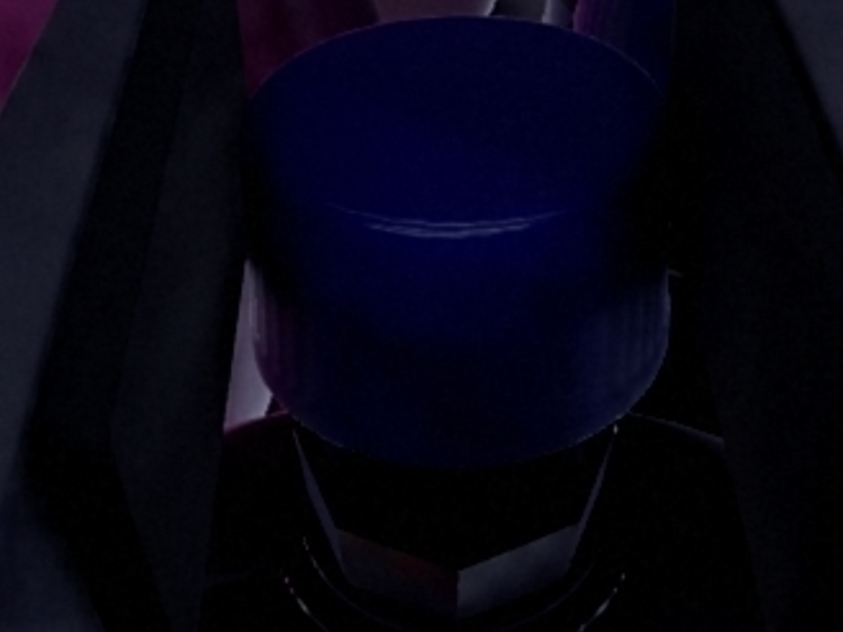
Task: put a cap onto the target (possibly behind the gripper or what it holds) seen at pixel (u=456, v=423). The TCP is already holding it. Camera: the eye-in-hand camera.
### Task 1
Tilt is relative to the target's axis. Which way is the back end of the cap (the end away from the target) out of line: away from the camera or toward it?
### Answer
Away from the camera
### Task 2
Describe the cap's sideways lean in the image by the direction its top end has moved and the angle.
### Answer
Left, 2°
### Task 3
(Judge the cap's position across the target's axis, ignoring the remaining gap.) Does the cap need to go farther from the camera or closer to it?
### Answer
Closer to the camera, by 4.2 mm.
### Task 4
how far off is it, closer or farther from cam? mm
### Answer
farther, 4.2 mm
